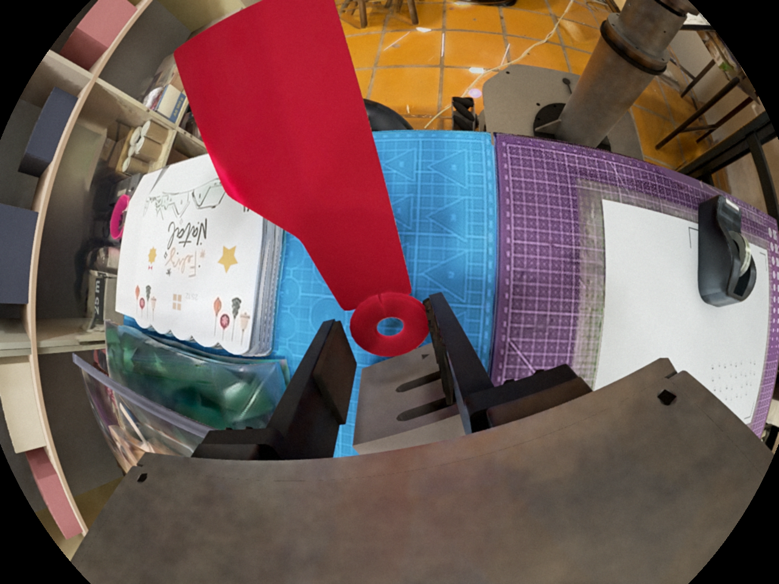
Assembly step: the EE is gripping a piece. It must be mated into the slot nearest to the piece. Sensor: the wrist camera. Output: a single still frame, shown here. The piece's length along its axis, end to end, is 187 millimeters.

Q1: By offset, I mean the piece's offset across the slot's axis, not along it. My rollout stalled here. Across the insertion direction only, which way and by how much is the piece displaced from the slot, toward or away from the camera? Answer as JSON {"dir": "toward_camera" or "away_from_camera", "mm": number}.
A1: {"dir": "toward_camera", "mm": 3}
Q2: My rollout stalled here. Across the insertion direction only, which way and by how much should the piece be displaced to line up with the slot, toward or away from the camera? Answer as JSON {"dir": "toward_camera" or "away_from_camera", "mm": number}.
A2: {"dir": "away_from_camera", "mm": 3}
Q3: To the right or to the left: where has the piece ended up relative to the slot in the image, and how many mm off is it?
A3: To the left, 5 mm
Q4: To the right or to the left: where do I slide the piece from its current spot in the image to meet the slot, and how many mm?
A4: To the right, 5 mm
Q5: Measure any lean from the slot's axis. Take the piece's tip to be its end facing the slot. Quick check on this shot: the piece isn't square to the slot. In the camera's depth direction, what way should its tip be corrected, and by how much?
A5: Toward the camera, 5.0°
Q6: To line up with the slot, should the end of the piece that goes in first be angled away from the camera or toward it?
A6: toward
